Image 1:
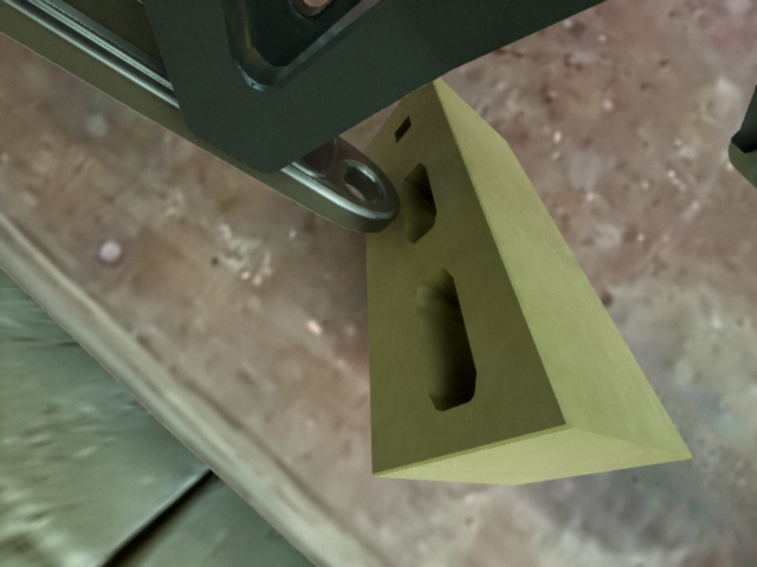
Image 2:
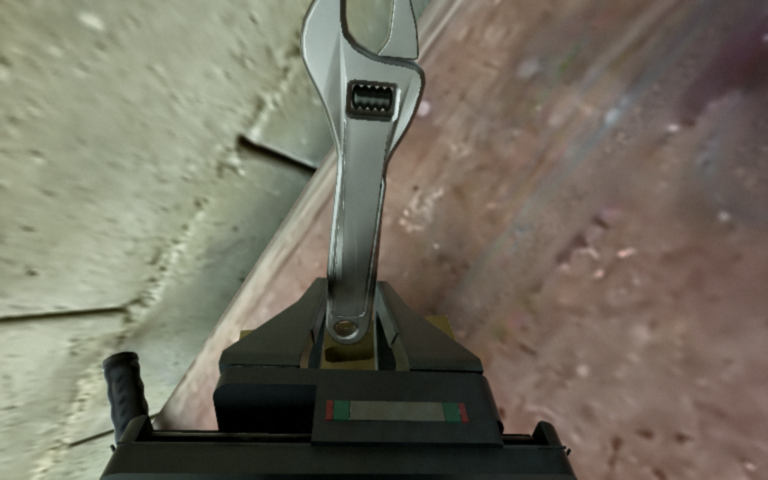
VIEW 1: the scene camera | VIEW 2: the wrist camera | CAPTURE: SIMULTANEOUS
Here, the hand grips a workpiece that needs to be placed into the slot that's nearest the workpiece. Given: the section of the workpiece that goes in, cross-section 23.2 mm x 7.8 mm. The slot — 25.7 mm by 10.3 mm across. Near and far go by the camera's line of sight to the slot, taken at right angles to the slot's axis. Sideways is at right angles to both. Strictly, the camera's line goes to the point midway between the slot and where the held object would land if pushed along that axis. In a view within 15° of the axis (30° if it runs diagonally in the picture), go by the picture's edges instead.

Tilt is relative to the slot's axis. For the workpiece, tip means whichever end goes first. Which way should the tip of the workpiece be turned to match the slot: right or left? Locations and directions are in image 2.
Right
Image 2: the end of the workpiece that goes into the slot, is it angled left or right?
left
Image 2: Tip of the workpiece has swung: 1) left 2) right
1
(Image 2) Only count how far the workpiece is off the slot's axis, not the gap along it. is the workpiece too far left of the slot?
yes
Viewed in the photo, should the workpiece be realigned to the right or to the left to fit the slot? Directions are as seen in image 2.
Right
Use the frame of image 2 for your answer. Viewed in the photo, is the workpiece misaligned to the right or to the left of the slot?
Left
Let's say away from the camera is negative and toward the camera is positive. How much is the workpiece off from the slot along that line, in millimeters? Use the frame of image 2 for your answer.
-5 mm
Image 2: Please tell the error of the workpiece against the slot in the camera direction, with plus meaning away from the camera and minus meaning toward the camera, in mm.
+5 mm
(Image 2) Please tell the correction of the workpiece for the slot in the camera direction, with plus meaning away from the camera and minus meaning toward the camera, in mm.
-5 mm
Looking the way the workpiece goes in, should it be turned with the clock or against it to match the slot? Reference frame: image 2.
Against it
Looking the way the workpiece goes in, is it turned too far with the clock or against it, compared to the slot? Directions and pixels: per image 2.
With it
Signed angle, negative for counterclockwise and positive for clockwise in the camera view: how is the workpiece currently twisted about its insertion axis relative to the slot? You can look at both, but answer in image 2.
5°
